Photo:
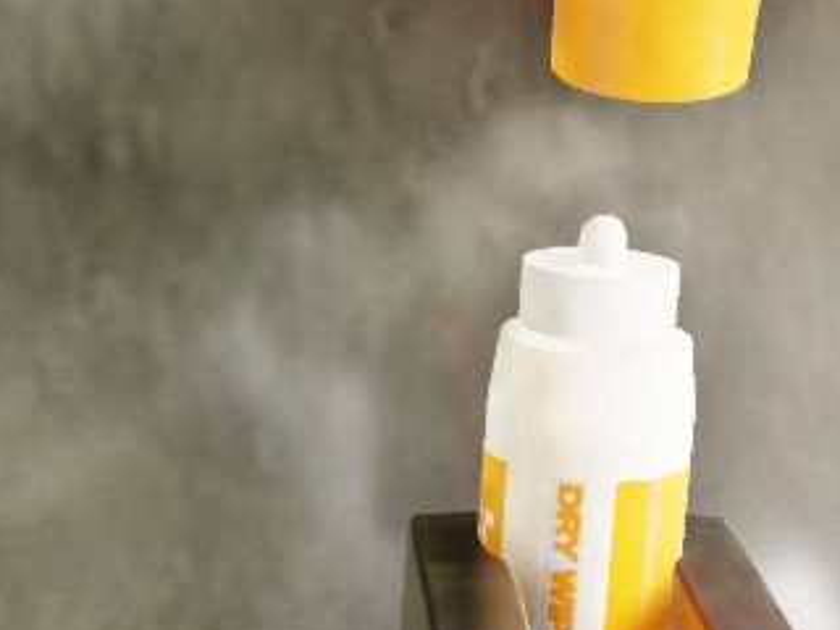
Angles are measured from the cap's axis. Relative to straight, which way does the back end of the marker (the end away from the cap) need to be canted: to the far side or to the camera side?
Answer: Far side

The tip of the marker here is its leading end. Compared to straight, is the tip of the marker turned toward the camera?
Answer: No

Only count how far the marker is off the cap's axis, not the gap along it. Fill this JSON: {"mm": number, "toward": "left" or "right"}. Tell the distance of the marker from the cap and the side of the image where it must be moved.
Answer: {"mm": 2.3, "toward": "right"}

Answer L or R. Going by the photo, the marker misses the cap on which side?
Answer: L

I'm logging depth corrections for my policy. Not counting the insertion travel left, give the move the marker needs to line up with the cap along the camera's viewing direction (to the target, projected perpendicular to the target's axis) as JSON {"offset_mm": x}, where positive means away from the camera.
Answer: {"offset_mm": 3.3}

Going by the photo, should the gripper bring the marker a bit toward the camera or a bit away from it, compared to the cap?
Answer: A bit away from the camera, 3.3 mm.
